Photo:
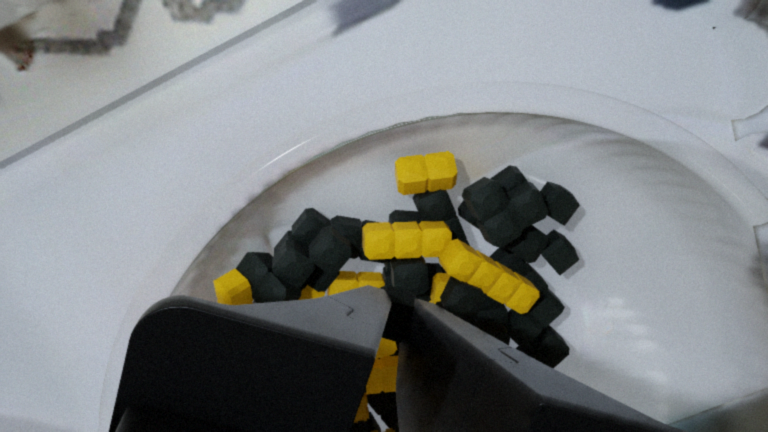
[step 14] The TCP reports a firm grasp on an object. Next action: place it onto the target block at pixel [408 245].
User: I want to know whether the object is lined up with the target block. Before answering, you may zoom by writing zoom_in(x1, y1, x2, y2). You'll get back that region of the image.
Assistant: zoom_in(230, 140, 460, 370)
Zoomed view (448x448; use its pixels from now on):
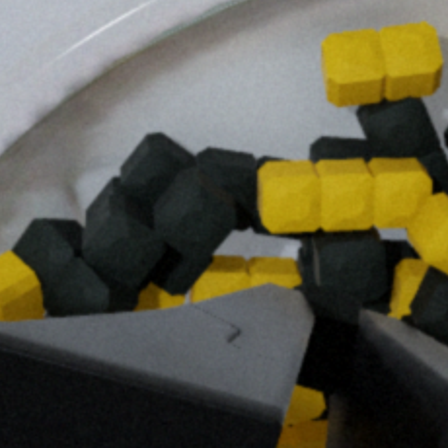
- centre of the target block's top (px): [347, 205]
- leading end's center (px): [319, 323]
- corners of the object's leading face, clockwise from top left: [293, 278], [370, 300], [345, 368], [269, 346]
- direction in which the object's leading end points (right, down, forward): [0.02, -0.37, 0.93]
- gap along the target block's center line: 34.6 mm
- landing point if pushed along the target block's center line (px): [284, 206]
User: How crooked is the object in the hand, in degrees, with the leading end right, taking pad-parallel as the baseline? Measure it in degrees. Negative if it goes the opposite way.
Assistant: 0
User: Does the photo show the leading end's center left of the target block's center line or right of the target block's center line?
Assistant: left
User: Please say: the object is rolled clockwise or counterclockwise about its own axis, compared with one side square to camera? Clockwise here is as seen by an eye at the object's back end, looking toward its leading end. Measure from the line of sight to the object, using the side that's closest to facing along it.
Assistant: clockwise
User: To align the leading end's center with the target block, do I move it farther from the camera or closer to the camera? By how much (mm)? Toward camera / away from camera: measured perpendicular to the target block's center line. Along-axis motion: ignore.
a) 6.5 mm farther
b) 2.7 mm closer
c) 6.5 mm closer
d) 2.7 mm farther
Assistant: d
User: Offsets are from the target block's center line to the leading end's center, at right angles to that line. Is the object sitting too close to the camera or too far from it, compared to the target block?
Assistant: Too close
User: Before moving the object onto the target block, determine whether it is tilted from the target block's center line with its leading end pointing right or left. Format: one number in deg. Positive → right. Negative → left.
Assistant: +8
